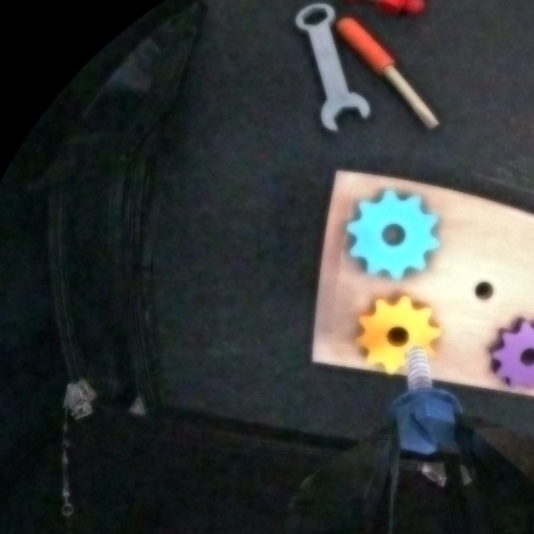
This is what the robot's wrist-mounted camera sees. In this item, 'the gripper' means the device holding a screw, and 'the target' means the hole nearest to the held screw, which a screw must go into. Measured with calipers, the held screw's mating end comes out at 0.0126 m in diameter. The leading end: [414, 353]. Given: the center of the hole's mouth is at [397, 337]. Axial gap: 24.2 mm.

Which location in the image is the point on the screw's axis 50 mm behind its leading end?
[423, 420]
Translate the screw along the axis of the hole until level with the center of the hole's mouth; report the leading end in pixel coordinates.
[412, 337]
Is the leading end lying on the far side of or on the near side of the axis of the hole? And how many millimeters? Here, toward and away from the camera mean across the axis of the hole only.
Far side, 1.1 mm
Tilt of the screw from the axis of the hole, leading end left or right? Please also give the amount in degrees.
Left, 1 degree
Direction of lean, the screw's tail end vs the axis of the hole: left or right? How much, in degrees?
Right, 1 degree
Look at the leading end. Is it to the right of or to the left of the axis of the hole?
Right
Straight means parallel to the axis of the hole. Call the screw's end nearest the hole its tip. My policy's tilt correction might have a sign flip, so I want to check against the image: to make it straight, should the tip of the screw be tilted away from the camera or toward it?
The tip should be tilted away from the camera.
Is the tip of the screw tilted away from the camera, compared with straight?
No
